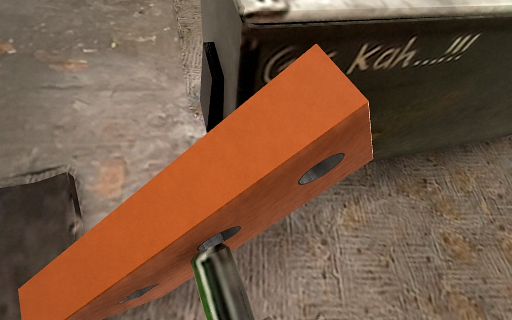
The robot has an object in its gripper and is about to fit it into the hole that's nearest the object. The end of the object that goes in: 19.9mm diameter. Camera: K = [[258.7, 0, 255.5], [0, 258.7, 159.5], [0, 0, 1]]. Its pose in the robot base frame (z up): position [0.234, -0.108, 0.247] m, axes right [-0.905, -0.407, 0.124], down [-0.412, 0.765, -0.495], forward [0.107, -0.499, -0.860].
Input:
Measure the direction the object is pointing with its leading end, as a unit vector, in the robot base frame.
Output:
[0.73, -0.66, 0.19]
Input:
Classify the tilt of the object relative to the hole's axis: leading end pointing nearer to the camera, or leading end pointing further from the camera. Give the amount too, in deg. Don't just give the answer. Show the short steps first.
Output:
If it were straight, the object would be seen about 79° from end-on
It's seen about 90° from end-on
Its rear end leans 90 - 79 = 11° further from the camera, so its leading end points nearer to the camera
Answer: nearer, 11°
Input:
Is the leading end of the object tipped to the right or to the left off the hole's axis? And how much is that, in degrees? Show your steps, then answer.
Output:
Leading end at [208, 248]
30 mm back along its center line: [229, 312]
If it were straight, that would be at [235, 310]
The difference has a component of 6.3 px to the left
At about 2.34 px/mm, that's 6.3 / 2.34 = 2.7 mm
Its rear end leans asin(2.7 / 30) = 5° that way, so its leading end points to the right
Answer: right, 5°
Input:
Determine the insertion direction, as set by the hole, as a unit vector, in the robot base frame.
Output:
[0.79, -0.61, 0.00]
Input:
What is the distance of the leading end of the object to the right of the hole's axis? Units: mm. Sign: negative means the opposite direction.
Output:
-7.0
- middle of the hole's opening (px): [219, 238]
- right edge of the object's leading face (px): [224, 241]
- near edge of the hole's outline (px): [218, 233]
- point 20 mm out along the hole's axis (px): [236, 275]
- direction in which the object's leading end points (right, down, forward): [-0.37, -0.90, 0.24]
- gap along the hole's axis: 3.5 mm
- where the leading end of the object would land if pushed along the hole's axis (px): [205, 241]
